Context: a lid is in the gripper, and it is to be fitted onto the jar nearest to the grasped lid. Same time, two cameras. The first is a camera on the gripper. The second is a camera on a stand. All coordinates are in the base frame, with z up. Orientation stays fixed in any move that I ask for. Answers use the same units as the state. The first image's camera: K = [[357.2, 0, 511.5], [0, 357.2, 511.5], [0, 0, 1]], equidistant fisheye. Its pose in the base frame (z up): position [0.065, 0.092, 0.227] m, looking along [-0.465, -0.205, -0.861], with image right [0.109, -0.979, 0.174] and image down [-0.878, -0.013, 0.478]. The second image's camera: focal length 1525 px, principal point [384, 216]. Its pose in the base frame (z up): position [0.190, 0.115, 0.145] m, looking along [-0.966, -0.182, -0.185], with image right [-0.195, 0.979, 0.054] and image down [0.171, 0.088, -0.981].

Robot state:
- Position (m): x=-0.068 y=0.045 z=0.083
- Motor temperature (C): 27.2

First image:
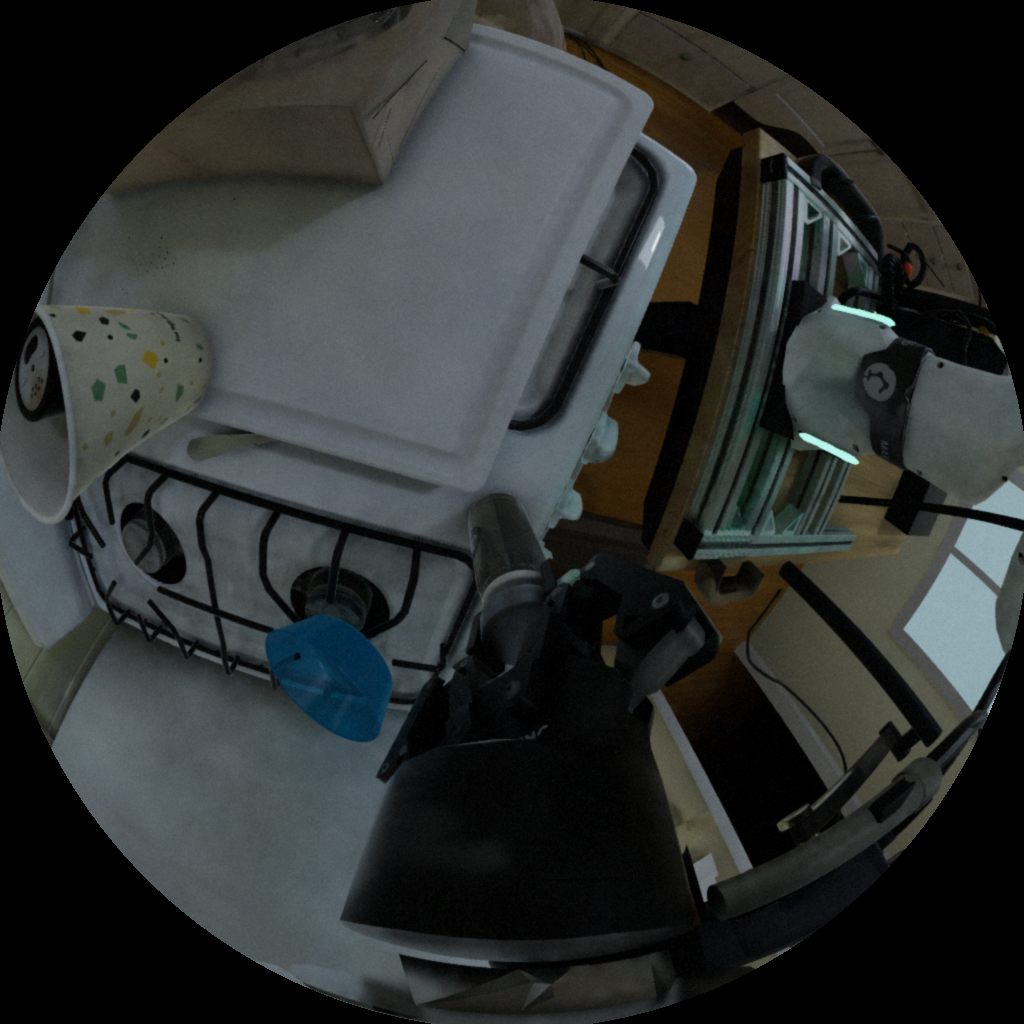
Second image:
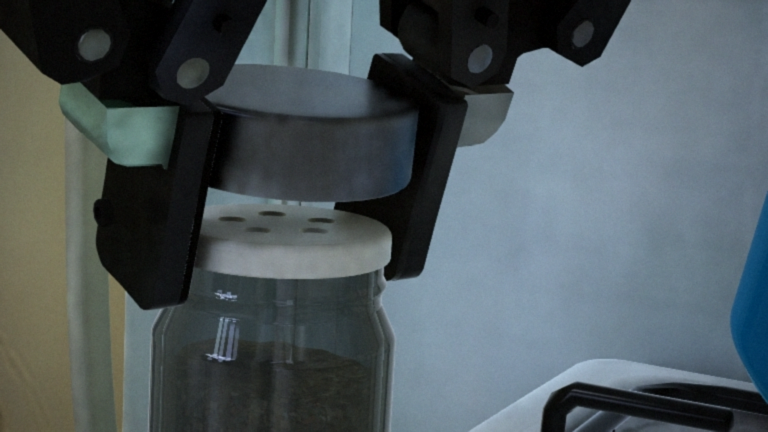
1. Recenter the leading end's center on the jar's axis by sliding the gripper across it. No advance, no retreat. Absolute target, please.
x=-0.068 y=0.044 z=0.083
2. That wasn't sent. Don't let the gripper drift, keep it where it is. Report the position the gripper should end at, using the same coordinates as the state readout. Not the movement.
x=-0.068 y=0.045 z=0.083
